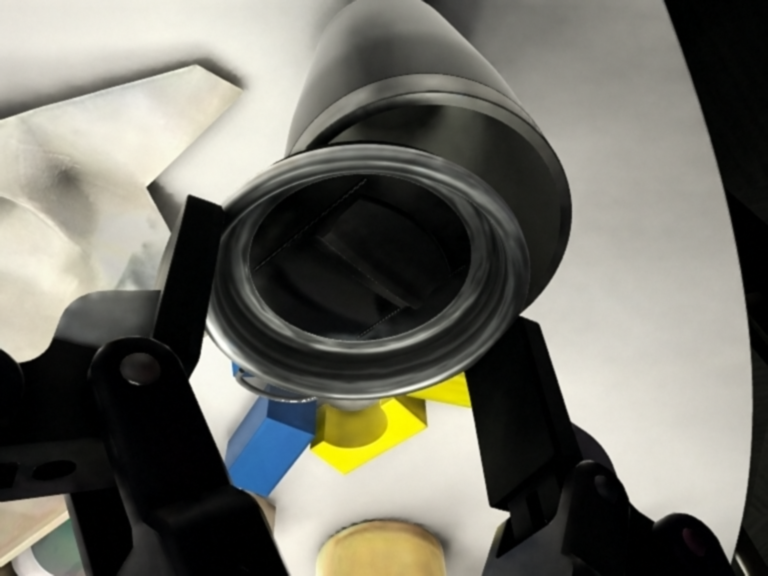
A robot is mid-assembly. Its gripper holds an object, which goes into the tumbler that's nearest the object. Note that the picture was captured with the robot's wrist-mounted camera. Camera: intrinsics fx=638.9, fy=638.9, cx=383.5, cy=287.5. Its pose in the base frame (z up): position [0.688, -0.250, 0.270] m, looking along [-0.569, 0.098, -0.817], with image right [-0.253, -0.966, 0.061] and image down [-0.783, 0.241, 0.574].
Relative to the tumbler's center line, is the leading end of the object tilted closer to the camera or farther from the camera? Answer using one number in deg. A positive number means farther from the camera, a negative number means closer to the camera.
-8.6
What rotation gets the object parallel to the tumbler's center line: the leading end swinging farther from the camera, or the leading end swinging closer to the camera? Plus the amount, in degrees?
Farther, 8.6 deg
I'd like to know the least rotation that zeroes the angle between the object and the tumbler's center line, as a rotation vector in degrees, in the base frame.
[2, 8, 0]
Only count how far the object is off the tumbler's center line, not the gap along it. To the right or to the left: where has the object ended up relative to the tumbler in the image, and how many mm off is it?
To the left, 15.0 mm
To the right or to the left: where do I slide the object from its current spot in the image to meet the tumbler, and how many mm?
To the right, 15.0 mm
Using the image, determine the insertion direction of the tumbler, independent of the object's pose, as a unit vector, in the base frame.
[0.00, 0.00, -1.00]
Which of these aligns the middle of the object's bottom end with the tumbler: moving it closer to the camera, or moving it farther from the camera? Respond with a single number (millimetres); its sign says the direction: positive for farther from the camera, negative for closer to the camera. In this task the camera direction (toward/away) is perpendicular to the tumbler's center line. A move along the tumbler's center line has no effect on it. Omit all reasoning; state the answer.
1.9
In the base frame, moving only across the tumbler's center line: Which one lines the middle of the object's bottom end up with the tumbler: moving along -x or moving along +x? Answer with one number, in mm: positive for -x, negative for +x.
3.9
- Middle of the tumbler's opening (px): (423, 239)
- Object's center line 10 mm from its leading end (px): (363, 293)
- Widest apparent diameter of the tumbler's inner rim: 277 px
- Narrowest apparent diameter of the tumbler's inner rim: 237 px
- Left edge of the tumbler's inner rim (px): (287, 258)
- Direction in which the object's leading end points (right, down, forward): [-0.07, -0.69, 0.72]
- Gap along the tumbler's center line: 9.5 mm
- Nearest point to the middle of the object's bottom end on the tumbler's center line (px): (428, 260)
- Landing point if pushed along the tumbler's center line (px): (359, 241)
